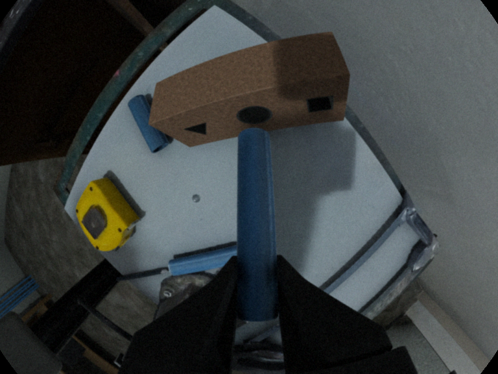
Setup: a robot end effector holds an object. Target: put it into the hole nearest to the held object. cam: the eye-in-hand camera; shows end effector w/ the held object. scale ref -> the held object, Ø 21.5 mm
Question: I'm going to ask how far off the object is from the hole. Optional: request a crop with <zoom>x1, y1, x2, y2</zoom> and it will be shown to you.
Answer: <zoom>150, 60, 350, 260</zoom>
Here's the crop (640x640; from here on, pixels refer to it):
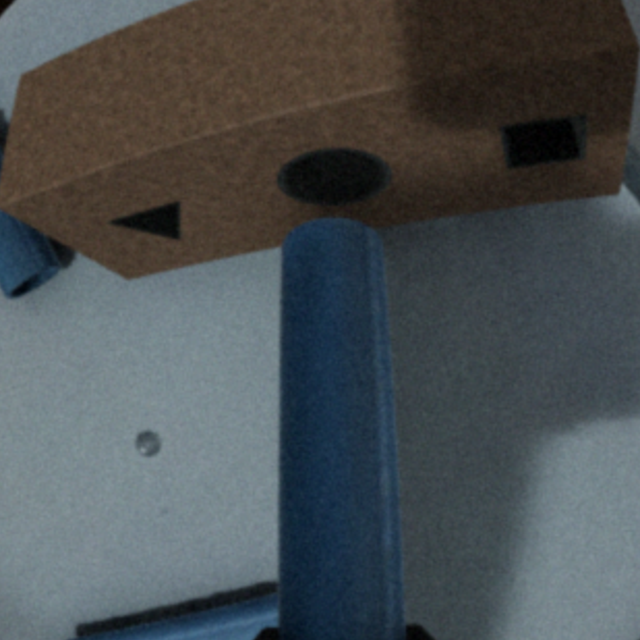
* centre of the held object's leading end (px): (332, 248)
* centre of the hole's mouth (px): (334, 179)
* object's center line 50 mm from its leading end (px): (338, 477)
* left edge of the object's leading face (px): (281, 250)
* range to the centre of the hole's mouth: 14.7 cm
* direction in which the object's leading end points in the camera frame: [-0.01, -0.92, 0.38]
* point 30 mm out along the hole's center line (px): (341, 305)
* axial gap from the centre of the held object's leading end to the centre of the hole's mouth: 0.017 m
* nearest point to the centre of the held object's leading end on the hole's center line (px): (338, 246)
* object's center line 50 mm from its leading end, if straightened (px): (344, 486)
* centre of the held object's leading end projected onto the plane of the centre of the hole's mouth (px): (328, 180)
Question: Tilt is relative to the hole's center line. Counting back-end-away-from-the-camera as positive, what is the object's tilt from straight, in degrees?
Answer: -12 degrees
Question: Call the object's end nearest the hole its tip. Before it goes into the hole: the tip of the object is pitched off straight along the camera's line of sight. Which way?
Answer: Away from the lens
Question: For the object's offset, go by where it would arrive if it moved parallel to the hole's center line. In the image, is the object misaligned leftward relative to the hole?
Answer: Yes
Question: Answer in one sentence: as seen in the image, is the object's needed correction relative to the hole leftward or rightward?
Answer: Its needed correction is rightward.
